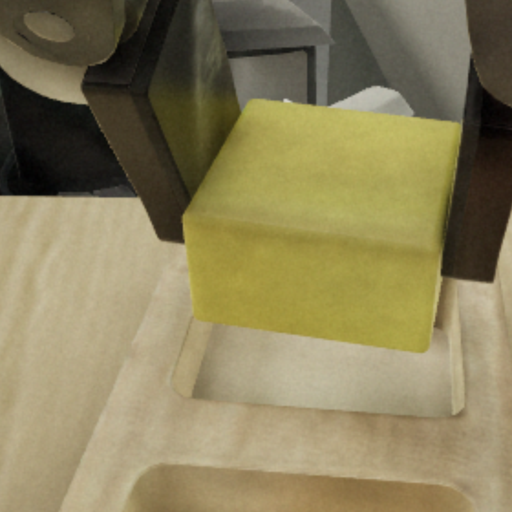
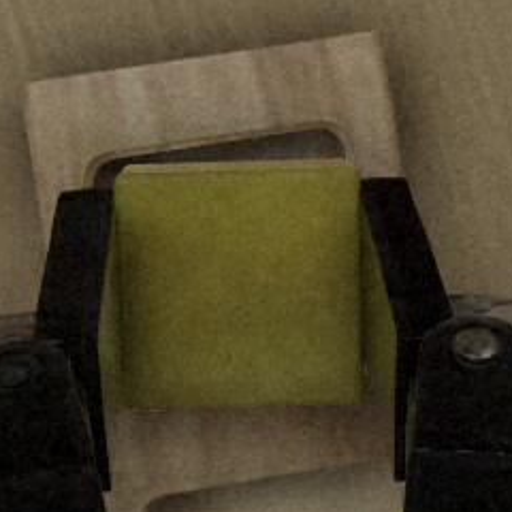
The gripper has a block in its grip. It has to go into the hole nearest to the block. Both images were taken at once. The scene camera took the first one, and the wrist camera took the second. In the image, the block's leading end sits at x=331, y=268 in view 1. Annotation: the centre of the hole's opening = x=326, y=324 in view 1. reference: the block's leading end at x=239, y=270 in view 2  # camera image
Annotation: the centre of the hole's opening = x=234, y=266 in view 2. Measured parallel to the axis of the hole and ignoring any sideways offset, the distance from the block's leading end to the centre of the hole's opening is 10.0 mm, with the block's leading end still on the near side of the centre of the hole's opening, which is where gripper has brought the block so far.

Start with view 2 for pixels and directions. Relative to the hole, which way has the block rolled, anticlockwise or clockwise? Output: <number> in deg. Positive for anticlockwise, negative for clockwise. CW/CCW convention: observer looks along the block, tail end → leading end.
-6.9
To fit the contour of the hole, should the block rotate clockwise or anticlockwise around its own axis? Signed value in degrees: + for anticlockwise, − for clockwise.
6.9
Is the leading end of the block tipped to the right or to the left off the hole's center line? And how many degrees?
0.0 deg
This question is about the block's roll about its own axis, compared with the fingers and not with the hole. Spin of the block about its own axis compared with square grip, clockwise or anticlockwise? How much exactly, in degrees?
clockwise, 1.0 deg
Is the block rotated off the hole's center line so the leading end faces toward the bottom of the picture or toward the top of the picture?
up
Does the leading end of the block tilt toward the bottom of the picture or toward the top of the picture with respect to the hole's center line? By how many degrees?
up, 8.1 deg
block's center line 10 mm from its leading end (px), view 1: x=332, y=210
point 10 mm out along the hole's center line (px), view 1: x=329, y=266
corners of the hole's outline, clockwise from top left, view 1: x=216, y=249, x=456, y=268, x=467, y=420, x=160, y=395
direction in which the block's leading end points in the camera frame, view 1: [-0.03, 0.77, 0.63]
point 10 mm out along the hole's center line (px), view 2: x=235, y=267
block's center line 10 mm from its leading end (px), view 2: x=240, y=281
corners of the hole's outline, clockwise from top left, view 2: x=80, y=156, x=348, y=116, x=388, y=375, x=119, y=418
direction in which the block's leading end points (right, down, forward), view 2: [-0.05, -0.10, 0.99]
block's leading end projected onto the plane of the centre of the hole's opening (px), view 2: x=238, y=269
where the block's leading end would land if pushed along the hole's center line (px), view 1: x=328, y=326
